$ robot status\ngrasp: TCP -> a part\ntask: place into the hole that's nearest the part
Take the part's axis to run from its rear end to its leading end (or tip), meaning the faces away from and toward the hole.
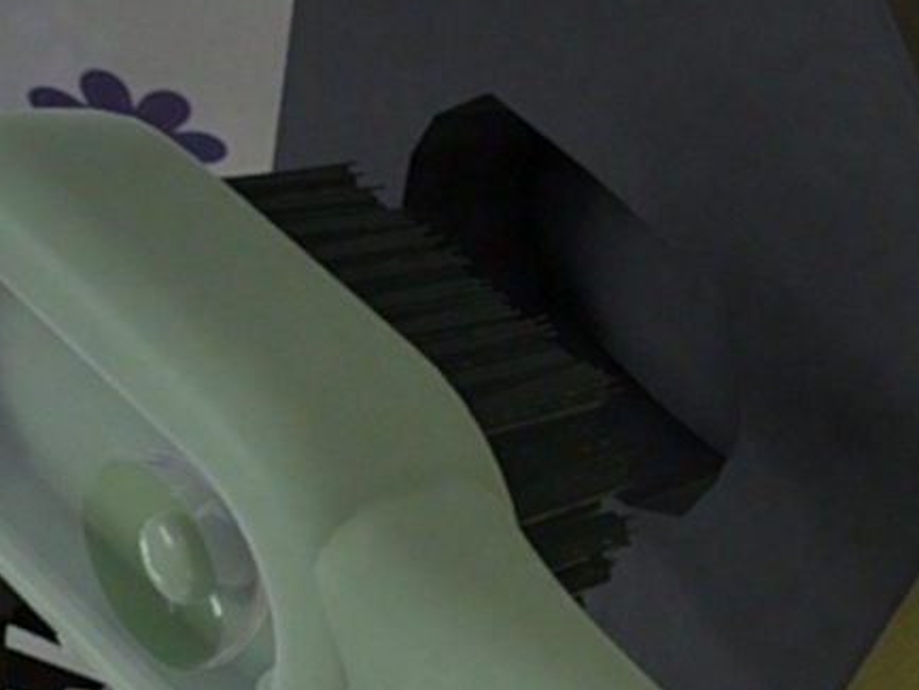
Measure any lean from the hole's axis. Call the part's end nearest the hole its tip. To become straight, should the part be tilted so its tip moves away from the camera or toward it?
It should be tilted so its tip moves toward the camera.
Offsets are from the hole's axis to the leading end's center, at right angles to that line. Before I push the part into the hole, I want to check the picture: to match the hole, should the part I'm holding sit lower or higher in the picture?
higher
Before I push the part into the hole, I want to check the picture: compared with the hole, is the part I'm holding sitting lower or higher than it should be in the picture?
lower
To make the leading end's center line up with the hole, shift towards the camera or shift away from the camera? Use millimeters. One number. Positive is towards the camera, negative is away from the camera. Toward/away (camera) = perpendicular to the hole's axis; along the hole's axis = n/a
-6.3
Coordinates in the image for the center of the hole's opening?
(559, 307)
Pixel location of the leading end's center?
(446, 387)
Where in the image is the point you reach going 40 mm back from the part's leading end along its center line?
(73, 478)
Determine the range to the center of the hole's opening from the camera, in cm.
16.4 cm
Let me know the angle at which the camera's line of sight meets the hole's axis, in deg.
49.1 degrees
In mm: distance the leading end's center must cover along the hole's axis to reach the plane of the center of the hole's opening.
23.0 mm
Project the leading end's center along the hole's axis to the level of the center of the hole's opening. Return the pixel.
(607, 347)
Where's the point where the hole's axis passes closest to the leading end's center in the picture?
(396, 341)
